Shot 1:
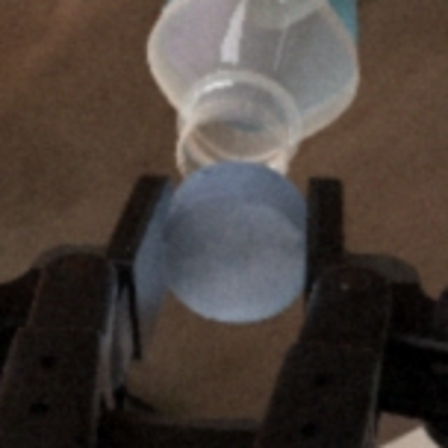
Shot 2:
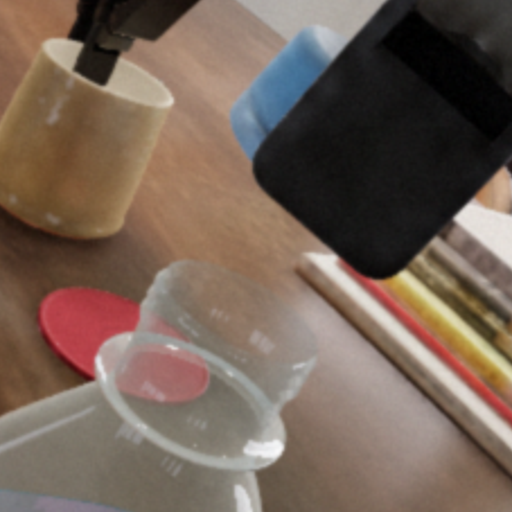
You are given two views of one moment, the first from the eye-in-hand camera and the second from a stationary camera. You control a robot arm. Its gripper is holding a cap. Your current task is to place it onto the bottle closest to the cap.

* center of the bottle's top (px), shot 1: [231, 162]
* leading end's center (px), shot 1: [239, 225]
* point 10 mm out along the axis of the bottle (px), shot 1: [225, 187]
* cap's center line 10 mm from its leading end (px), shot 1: [235, 248]
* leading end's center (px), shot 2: [318, 182]
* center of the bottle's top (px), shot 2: [240, 312]
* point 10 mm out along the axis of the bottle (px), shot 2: [272, 256]
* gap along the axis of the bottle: 24 mm
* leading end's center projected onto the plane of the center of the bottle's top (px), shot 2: [235, 324]
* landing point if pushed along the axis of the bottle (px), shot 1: [251, 162]
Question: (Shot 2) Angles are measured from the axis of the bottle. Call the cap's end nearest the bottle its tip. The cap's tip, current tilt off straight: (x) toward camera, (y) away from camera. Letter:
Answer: y
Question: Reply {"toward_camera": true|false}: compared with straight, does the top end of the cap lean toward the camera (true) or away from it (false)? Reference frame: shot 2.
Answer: {"toward_camera": true}
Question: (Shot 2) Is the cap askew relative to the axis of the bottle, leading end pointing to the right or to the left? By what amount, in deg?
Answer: left, 12°
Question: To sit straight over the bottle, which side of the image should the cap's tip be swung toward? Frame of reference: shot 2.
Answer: Right
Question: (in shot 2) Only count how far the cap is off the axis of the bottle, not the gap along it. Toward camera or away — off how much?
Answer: 5 mm toward the camera.
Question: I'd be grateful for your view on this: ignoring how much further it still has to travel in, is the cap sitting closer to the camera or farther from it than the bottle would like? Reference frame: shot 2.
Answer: closer
